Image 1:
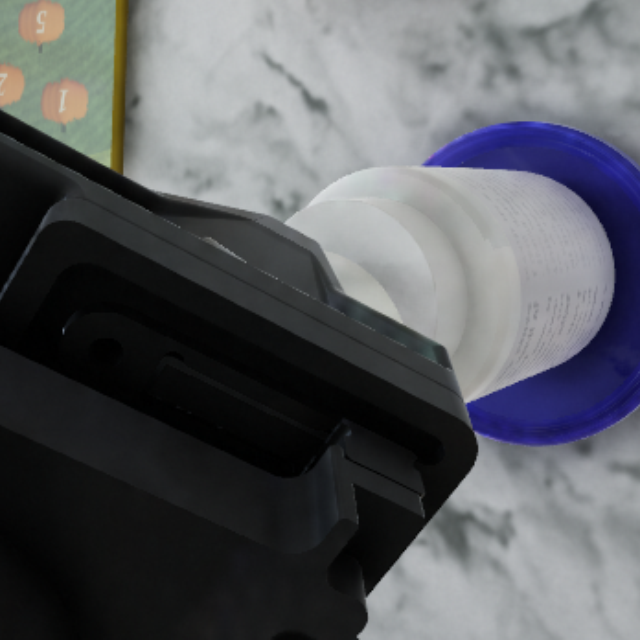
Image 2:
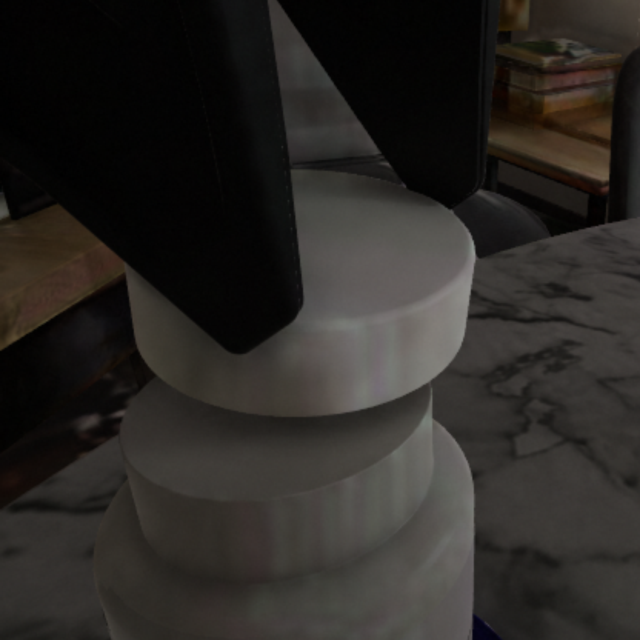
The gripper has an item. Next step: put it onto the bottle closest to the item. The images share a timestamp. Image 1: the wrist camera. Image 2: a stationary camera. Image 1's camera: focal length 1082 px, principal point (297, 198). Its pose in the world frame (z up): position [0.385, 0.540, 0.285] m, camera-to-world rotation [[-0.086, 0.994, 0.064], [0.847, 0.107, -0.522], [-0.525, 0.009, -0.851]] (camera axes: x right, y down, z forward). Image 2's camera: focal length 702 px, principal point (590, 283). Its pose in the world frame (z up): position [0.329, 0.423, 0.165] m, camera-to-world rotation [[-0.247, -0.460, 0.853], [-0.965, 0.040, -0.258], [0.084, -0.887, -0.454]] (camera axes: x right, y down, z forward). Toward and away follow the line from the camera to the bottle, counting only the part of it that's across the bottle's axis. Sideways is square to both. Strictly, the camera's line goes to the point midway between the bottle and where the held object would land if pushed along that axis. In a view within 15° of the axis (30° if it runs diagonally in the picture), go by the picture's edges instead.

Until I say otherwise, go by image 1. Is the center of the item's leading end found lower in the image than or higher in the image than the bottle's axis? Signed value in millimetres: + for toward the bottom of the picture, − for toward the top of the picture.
11.3
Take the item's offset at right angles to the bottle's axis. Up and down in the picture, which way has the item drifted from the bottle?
Down
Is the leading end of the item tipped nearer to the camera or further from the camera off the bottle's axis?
Nearer
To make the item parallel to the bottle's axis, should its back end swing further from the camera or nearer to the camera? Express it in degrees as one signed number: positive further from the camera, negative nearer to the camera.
-2.6
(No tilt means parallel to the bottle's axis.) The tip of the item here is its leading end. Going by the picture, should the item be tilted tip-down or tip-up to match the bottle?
tip-up
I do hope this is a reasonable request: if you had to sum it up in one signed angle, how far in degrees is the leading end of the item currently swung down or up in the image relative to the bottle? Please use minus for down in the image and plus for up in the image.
-6.3°
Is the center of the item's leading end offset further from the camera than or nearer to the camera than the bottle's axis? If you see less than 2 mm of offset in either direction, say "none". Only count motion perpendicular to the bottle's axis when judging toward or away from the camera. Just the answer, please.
Further
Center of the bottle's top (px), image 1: (342, 302)
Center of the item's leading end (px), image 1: (309, 370)
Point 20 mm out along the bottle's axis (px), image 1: (287, 312)
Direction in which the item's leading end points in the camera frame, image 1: [0.58, 0.08, 0.81]
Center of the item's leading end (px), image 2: (312, 316)
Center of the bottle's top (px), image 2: (285, 397)
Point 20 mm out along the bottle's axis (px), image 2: (268, 271)
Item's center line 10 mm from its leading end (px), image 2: (311, 261)
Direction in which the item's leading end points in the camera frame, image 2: [-0.18, 0.84, 0.50]
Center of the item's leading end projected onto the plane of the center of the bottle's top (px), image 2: (316, 346)
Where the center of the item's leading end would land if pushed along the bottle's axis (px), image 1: (323, 366)
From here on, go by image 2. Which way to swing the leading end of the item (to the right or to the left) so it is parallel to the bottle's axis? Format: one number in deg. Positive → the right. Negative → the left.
3.8
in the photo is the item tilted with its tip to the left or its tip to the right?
left
